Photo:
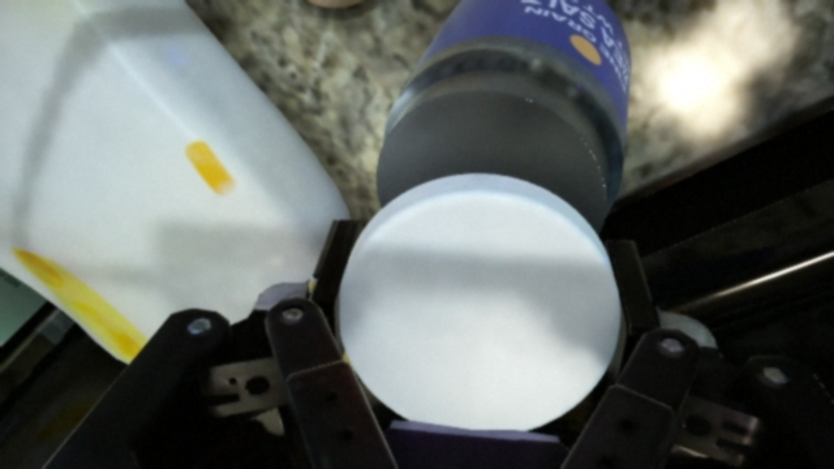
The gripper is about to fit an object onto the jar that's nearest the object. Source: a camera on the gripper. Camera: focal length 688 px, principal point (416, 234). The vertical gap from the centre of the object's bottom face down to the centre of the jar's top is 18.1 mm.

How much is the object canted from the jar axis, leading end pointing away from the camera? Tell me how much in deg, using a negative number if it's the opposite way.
15
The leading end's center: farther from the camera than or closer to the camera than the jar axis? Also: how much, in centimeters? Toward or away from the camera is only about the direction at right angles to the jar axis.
farther, 1.71 cm
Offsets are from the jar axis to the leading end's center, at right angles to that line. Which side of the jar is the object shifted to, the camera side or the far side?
The far side, 17.1 mm.
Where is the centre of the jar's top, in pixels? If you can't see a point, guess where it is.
(487, 199)
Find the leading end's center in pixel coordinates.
(477, 301)
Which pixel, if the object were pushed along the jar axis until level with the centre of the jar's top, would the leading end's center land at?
(489, 255)
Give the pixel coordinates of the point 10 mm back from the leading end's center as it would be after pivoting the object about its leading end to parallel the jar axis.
(469, 330)
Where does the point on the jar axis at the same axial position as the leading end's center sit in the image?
(473, 243)
